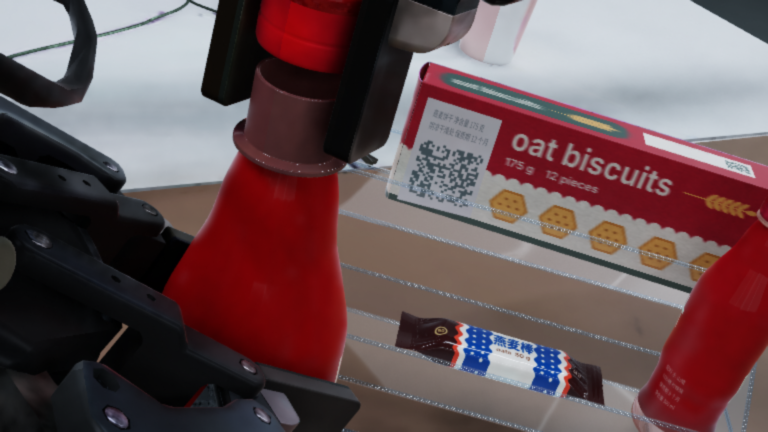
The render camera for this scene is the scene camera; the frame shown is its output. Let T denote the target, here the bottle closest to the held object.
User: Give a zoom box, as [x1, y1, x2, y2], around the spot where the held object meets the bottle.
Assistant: [180, 0, 380, 200]
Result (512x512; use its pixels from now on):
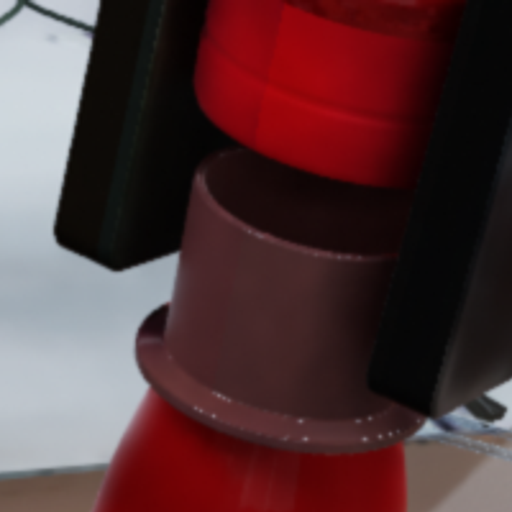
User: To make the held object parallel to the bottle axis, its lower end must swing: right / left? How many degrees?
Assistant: 0°
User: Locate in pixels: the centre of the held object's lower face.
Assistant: [346, 120]
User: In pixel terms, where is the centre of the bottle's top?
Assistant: [323, 197]
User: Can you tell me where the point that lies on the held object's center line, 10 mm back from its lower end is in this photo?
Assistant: [369, 15]
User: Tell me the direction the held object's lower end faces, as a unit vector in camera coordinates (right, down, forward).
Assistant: [-0.24, 0.83, 0.51]
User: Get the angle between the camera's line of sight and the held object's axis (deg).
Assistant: 68°
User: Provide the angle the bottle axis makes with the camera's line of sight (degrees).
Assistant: 66°
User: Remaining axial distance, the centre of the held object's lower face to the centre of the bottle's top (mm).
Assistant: 7 mm
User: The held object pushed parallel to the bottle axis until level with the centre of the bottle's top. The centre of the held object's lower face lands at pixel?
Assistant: [330, 191]
